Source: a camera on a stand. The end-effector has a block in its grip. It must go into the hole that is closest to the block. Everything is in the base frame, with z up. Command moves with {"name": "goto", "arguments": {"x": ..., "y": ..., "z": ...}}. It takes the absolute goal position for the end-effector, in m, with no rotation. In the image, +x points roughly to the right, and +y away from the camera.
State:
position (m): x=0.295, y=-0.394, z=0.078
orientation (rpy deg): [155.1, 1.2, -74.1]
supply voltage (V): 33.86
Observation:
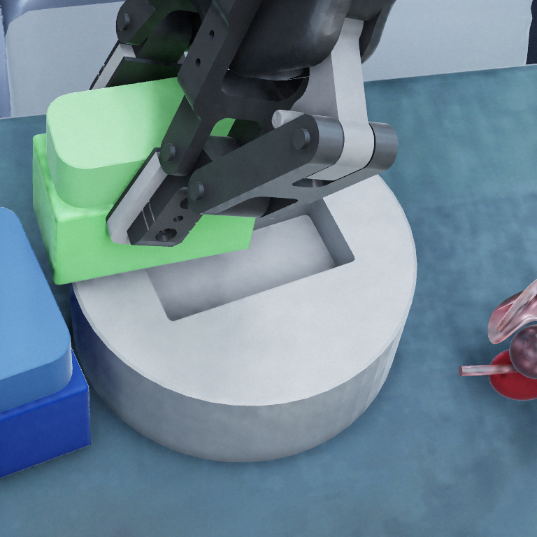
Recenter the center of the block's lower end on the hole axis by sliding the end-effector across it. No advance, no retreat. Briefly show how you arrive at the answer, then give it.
Now at x=0.295, y=-0.394, z=0.078
Move by x=0.034, y=-0.004, z=0.000
x: 0.295 + 0.034 = 0.329
y: -0.394 - 0.004 = -0.398
z: 0.078 + 0.000 = 0.078
So: {"name": "goto", "arguments": {"x": 0.329, "y": -0.398, "z": 0.078}}
